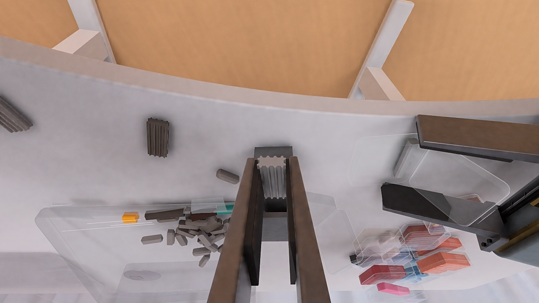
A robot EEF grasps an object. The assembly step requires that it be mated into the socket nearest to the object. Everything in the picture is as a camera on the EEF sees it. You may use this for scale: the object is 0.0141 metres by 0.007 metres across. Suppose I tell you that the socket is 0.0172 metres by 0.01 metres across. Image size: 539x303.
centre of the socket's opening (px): (276, 205)
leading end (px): (274, 193)
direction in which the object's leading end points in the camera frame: [0.06, 0.59, 0.81]
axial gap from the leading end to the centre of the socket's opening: 14 mm
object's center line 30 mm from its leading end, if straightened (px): (272, 162)
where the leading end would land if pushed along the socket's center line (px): (275, 205)
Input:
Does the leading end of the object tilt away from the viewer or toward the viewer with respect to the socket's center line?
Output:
away
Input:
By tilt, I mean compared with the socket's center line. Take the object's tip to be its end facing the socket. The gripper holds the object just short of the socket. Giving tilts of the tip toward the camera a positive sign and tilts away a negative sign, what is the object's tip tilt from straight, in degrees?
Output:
-7°
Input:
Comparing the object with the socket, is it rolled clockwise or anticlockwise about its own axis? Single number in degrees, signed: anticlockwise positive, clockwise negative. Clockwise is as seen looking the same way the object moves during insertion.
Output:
-2
